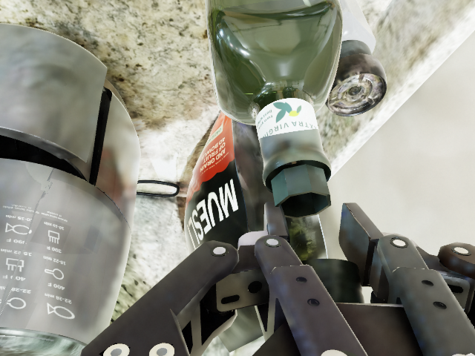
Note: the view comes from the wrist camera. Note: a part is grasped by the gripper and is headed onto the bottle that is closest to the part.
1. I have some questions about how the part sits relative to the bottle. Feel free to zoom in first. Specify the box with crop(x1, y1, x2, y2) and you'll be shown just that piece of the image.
crop(210, 140, 380, 310)
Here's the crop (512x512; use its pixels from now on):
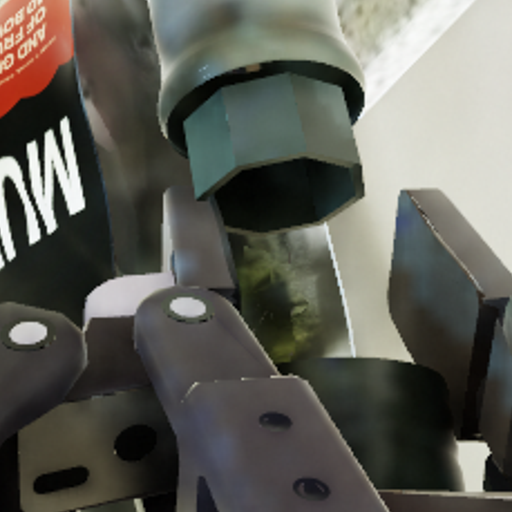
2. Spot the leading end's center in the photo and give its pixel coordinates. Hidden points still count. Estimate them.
(328, 392)
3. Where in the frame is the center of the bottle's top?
(282, 197)
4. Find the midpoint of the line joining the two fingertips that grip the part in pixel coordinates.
(299, 242)
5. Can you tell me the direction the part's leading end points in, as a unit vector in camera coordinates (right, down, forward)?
[0.01, -0.86, 0.51]
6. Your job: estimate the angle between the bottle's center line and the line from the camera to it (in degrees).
63
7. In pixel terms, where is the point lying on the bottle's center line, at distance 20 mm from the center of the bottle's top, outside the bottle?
(309, 324)
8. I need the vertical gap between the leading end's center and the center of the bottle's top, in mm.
28.4
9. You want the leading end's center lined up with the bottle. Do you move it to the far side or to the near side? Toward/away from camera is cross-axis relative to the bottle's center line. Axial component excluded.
near side
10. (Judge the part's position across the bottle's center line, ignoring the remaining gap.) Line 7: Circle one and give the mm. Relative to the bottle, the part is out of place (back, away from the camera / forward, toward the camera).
Back, away from the camera, 4.2 mm
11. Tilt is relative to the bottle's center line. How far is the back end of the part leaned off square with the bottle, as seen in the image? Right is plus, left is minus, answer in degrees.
-6°
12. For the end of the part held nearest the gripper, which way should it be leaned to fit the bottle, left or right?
right
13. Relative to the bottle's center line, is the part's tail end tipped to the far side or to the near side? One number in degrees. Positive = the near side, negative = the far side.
-1
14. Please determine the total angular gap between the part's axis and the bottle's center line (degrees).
6
